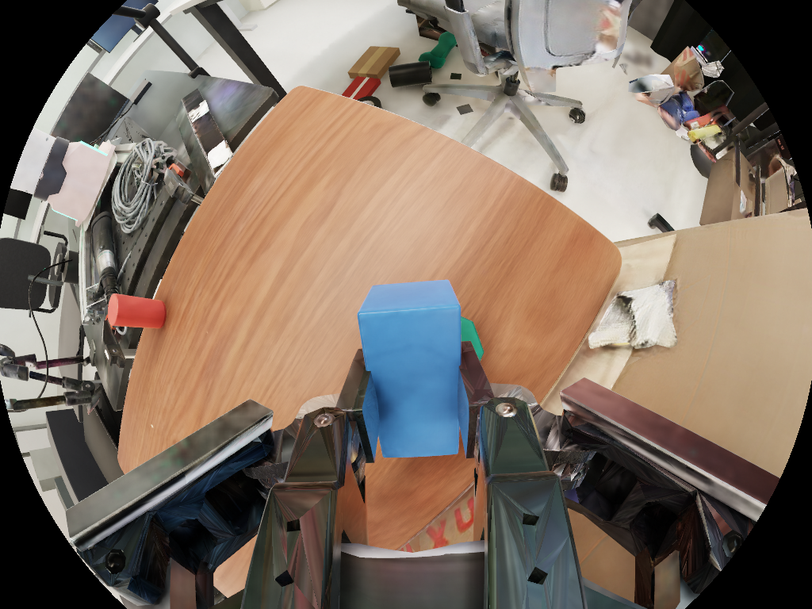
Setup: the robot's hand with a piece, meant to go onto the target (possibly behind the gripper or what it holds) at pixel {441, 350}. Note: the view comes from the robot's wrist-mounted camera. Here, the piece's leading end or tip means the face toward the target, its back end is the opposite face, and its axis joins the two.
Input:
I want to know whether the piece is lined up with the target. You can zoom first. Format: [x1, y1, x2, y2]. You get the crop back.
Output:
[290, 240, 540, 490]
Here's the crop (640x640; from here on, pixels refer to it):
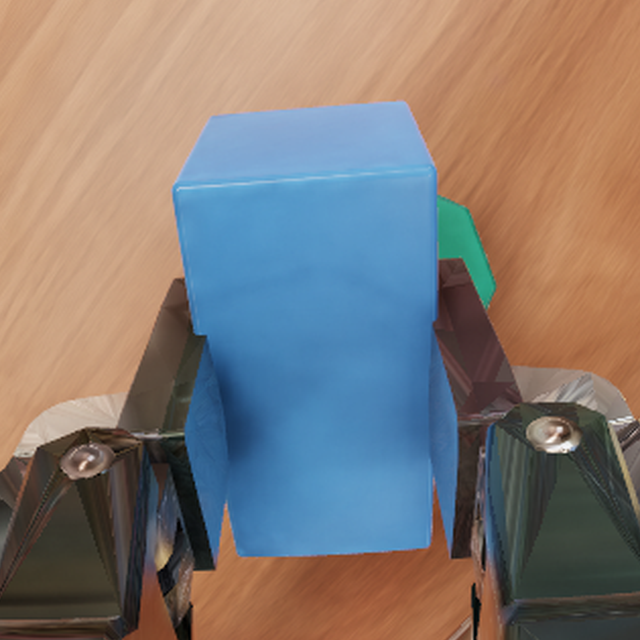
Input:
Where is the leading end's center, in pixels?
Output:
(321, 289)
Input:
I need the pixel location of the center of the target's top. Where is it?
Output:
(388, 283)
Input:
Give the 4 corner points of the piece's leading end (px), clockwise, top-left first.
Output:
(207, 113), (407, 99), (413, 428), (251, 437)
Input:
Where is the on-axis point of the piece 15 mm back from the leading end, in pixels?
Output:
(322, 340)
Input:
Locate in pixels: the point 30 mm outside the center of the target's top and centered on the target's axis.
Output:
(380, 297)
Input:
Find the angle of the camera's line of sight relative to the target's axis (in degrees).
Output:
5
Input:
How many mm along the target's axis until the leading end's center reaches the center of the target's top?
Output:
Unclear when looking along the axis: about 17 to 31 mm. A side view would help.
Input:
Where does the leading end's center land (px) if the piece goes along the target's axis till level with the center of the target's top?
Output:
(335, 281)
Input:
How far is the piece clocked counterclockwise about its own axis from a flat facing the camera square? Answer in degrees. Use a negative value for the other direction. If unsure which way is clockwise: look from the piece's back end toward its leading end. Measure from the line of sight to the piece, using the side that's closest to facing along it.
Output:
3
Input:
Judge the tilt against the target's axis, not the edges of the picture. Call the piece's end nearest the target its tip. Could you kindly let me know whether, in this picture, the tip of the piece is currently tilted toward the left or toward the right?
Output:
The tip is tilted toward the left.
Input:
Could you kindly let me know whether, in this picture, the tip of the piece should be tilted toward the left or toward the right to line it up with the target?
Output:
The tip should be tilted toward the right.
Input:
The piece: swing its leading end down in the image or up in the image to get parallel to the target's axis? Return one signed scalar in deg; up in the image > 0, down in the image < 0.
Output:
-24
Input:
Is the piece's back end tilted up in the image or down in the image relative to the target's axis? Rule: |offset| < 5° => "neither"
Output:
down
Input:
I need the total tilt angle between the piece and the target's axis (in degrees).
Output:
25
